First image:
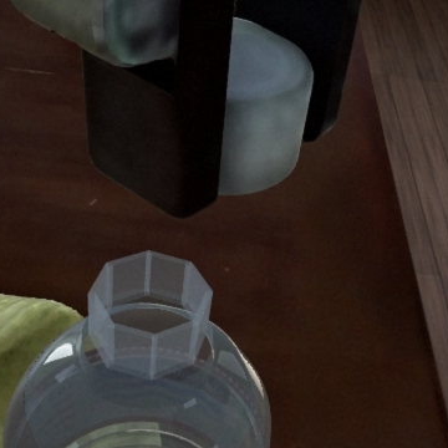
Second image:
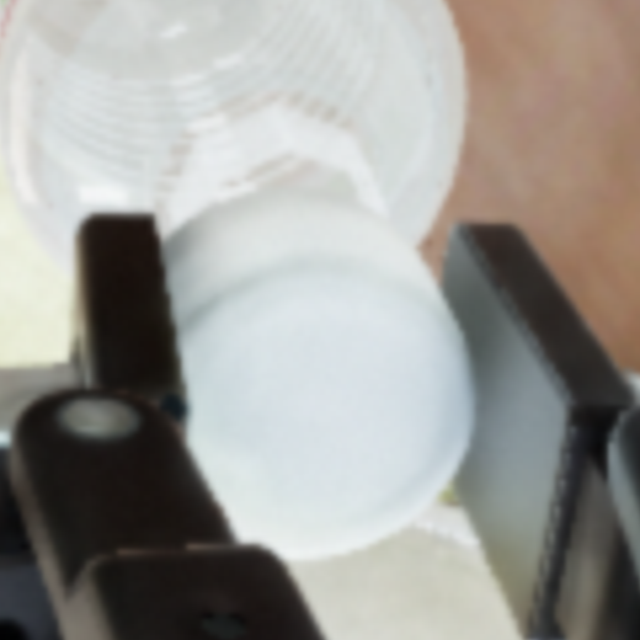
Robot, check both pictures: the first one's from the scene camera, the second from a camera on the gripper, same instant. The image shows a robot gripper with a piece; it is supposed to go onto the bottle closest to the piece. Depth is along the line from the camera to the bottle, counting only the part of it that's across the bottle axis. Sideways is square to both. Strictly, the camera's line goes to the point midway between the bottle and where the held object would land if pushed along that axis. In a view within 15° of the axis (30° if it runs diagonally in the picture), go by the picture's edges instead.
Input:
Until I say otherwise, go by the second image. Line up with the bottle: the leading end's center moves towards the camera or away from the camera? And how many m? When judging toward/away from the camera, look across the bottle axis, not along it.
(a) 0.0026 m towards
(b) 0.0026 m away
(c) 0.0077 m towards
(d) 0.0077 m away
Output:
d

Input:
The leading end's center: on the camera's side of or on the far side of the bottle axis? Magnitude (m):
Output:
camera's side, 0.0077 m

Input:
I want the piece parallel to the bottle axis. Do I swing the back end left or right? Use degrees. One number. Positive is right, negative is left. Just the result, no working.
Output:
0

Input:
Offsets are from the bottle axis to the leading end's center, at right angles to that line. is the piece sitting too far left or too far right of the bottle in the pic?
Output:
too far left

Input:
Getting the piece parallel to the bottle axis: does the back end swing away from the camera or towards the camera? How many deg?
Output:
0 degrees
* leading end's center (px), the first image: (212, 141)
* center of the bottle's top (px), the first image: (151, 292)
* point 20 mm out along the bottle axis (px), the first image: (156, 218)
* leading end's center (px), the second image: (279, 335)
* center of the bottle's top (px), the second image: (289, 241)
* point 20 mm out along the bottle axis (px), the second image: (321, 313)
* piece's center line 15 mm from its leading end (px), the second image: (306, 407)
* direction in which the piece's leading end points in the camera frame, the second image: [-0.04, -0.36, 0.93]
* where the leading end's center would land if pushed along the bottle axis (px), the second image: (227, 199)
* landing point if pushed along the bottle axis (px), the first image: (194, 287)

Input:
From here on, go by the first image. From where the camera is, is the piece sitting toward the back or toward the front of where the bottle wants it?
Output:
back

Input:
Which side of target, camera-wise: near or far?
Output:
Far.
